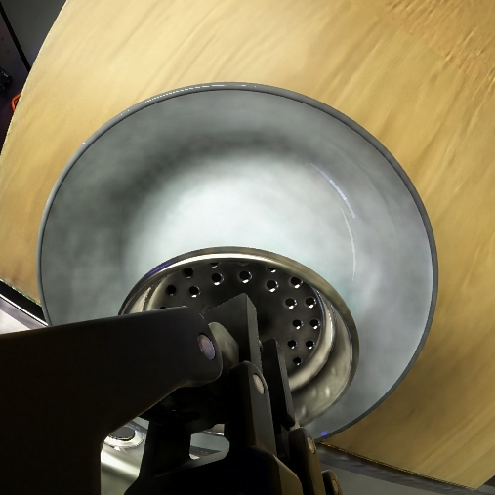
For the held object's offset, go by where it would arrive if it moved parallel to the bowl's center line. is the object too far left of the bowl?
no
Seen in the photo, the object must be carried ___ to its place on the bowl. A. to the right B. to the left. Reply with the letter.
B
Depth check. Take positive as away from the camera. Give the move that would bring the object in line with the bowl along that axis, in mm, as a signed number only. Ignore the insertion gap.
+2
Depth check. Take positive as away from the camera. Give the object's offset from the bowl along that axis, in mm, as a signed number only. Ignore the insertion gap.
-2
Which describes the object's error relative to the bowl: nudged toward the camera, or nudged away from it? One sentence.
It's nudged toward the camera.
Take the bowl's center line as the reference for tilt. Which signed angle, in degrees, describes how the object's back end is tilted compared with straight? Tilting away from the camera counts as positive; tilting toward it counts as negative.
+5°
